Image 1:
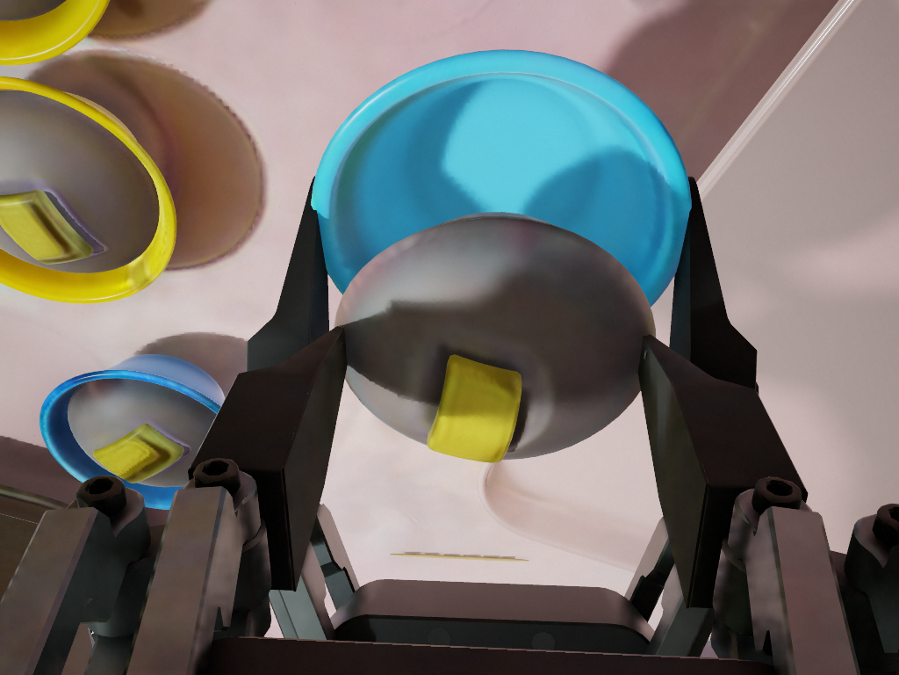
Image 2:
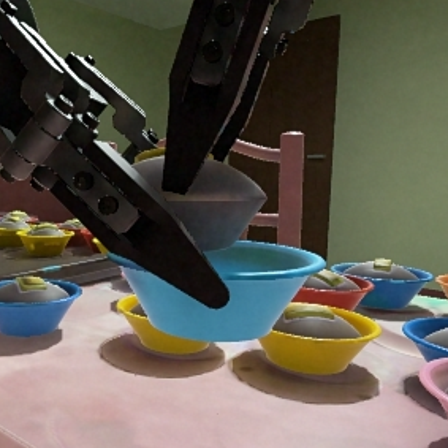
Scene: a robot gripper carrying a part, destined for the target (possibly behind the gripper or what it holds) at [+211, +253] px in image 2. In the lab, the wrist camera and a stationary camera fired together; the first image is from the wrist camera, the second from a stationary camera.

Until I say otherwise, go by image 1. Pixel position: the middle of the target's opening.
x=500, y=233
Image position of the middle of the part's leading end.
x=496, y=290
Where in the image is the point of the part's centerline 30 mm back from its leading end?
x=493, y=395
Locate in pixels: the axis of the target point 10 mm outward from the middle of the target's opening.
x=500, y=264
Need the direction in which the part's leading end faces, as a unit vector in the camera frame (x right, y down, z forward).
[0.06, -0.69, 0.72]
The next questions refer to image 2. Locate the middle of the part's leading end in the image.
x=176, y=244
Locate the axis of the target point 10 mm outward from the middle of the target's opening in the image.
x=212, y=226
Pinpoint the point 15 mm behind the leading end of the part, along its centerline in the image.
x=177, y=205
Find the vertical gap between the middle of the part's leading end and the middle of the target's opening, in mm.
2 mm
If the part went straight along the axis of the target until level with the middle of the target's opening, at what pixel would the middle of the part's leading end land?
x=176, y=250
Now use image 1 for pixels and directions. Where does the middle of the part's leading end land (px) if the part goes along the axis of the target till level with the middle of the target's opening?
x=496, y=283
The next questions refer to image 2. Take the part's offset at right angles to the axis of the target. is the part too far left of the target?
yes
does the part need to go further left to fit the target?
no
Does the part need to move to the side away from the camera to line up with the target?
No
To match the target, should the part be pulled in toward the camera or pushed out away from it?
Pulled in
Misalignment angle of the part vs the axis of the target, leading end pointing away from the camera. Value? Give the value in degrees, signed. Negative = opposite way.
0
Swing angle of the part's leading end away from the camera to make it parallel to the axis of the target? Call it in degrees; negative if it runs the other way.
0
